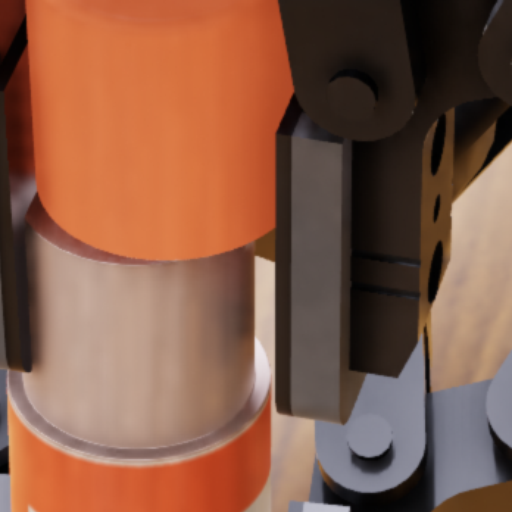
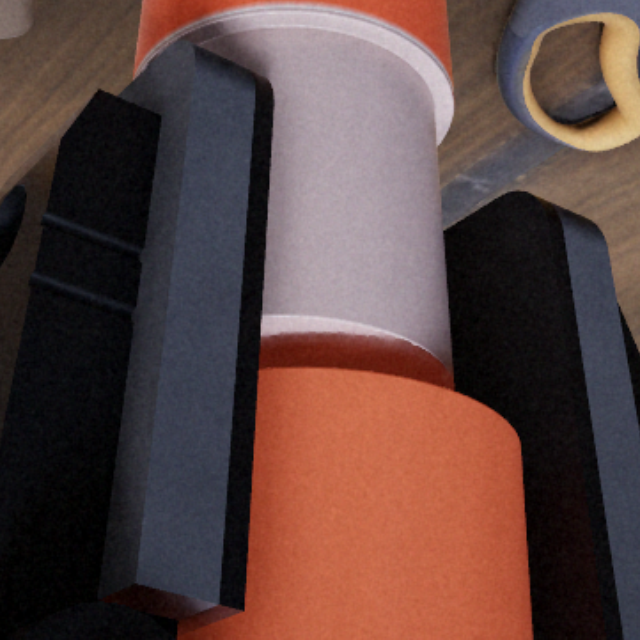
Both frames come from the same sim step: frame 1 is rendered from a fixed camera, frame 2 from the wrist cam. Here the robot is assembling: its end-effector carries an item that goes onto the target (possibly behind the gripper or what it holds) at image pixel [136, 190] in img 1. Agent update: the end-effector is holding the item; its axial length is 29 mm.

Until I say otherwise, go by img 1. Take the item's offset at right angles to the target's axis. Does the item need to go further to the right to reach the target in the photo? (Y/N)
N
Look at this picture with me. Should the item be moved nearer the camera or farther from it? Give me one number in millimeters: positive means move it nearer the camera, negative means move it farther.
-1.1 mm
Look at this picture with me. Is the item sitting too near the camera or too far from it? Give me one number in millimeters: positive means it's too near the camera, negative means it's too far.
+1.1 mm
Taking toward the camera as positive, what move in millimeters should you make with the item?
-1.1 mm
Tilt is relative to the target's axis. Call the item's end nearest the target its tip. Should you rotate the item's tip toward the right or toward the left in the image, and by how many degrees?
Toward the left, 2°
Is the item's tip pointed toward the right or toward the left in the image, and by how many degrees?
Toward the right, 2°
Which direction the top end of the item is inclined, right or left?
It is inclined to the left.
